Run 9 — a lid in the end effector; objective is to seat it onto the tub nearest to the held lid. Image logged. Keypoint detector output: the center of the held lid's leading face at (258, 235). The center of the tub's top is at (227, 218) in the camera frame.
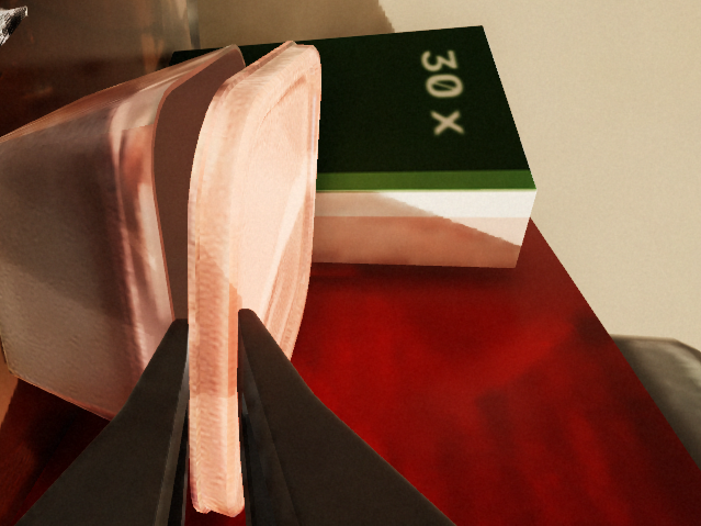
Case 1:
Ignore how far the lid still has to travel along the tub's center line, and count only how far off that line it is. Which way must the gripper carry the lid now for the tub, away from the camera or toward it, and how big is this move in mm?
Away from the camera, 2.6 mm.
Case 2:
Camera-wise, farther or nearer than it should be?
Nearer
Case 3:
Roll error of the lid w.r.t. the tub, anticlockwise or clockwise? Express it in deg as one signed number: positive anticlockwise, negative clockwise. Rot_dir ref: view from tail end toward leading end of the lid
0
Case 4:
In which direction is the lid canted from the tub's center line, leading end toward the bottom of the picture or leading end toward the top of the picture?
up
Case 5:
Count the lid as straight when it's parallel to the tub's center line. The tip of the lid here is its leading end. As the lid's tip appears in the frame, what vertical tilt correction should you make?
Tip tilted down
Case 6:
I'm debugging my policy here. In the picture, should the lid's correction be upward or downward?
Upward
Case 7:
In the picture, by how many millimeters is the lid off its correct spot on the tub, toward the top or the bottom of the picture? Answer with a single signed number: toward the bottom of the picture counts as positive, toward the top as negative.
+4.8 mm
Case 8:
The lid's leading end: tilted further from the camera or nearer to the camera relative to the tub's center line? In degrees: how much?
1 degree further
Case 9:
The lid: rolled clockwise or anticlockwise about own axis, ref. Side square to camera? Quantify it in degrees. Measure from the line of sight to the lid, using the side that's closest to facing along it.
29 degrees anticlockwise
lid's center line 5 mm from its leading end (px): (274, 238)
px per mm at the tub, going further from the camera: 0.8
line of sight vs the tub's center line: 75 degrees
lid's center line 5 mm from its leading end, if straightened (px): (275, 235)
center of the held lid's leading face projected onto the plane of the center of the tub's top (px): (224, 235)
